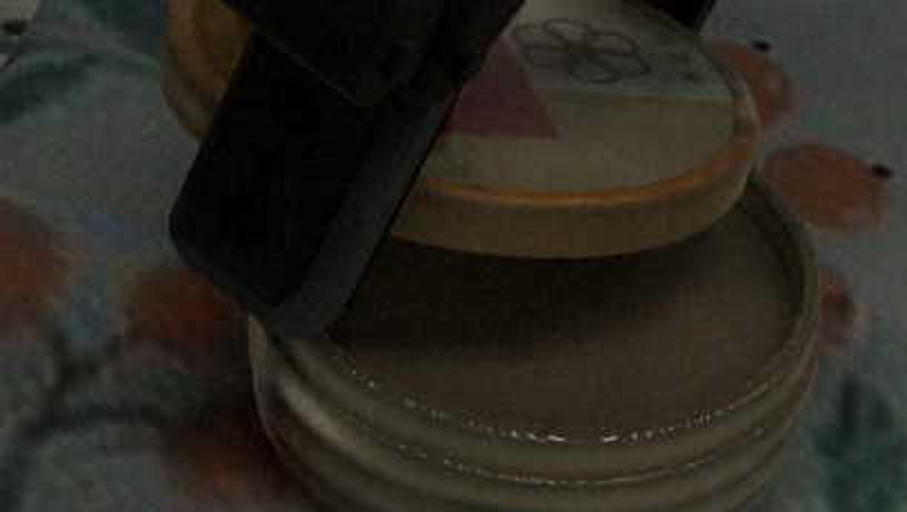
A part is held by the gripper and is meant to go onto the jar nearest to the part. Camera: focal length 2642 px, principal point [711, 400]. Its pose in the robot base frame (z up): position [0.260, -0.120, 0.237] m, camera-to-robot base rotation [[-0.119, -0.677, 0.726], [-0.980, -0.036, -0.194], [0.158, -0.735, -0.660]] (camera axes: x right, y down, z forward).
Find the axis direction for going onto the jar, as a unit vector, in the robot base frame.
[0.00, 0.00, -1.00]

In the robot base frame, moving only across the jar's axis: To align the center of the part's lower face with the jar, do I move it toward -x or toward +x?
-x

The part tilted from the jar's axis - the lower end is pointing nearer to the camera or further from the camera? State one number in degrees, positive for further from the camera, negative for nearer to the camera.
-11

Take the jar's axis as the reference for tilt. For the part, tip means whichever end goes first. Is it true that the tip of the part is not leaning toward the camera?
No

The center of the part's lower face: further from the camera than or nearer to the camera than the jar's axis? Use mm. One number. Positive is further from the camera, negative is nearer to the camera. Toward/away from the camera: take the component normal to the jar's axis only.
8

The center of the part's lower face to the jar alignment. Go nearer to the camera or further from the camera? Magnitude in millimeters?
8 mm nearer
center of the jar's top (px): [546, 246]
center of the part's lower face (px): [458, 109]
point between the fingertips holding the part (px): [420, 188]
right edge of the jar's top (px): [824, 285]
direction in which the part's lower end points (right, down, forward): [-0.22, 0.84, 0.50]
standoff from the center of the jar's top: 13 mm
